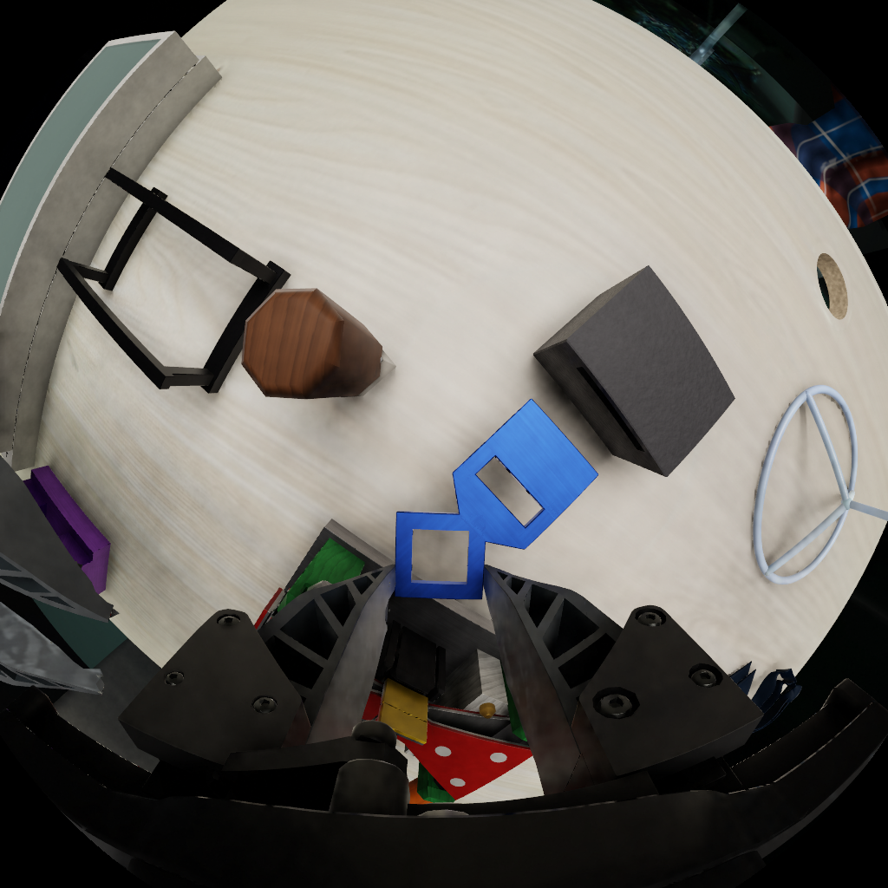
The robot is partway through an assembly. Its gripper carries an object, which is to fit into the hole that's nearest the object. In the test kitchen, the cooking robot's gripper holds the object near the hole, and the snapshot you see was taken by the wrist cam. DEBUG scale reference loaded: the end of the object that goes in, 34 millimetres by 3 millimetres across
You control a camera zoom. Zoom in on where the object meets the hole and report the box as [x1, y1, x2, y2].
[330, 290, 670, 630]
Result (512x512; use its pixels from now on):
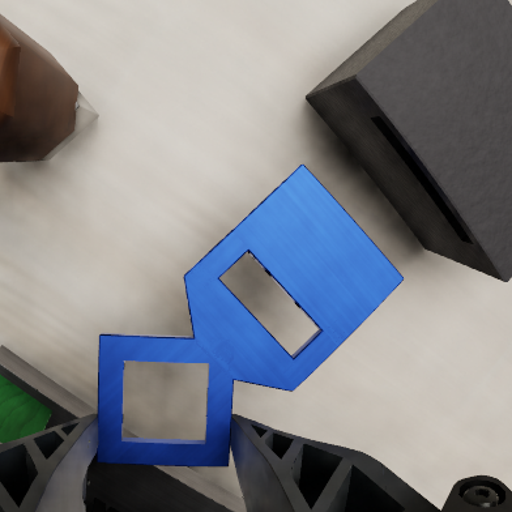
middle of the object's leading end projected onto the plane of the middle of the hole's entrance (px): (413, 166)
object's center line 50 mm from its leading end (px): (184, 384)

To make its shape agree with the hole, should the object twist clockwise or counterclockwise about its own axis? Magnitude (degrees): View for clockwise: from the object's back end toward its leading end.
clockwise, 8 degrees
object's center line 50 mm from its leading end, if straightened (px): (182, 371)
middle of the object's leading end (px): (353, 222)
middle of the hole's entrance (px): (424, 181)

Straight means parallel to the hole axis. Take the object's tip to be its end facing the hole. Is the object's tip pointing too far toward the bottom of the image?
No

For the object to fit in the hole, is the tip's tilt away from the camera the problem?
Yes

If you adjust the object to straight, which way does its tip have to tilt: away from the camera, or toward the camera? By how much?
Toward the camera, 8 degrees

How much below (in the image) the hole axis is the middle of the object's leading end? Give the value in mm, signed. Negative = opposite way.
-4.3
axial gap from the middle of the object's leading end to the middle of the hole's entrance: 18.6 mm
